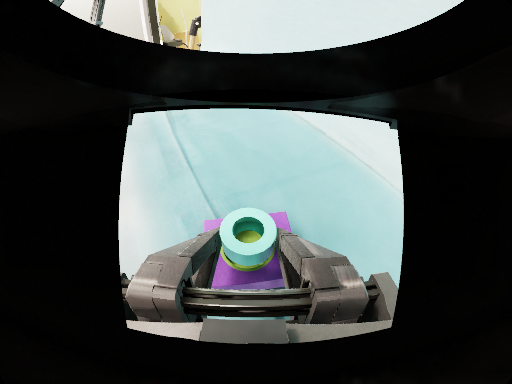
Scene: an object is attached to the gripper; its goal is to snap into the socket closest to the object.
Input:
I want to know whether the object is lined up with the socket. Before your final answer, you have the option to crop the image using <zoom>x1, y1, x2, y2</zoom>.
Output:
<zoom>220, 200, 320, 300</zoom>
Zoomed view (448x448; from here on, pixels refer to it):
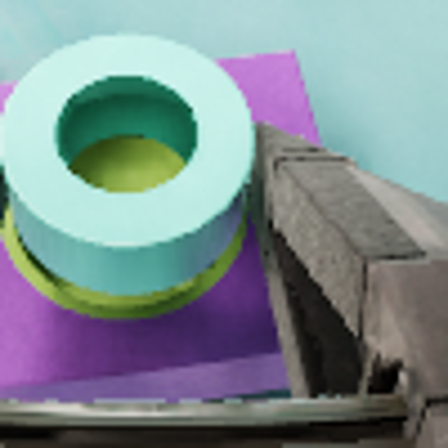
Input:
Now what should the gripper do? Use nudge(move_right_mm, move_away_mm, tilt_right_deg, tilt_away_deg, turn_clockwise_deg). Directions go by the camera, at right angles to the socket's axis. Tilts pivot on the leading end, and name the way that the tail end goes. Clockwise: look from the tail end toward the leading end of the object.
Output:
nudge(-0.9, 5.1, -1, -2, 0)
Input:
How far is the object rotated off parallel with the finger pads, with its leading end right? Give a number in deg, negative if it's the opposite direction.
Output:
0
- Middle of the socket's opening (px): (123, 203)
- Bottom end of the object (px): (127, 189)
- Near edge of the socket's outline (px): (128, 306)
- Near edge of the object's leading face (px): (133, 296)
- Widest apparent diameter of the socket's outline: 223 px
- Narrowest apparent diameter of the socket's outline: 196 px
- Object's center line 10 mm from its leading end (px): (126, 160)
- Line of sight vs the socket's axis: 27°
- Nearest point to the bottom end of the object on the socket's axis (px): (121, 165)
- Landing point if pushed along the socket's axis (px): (129, 225)
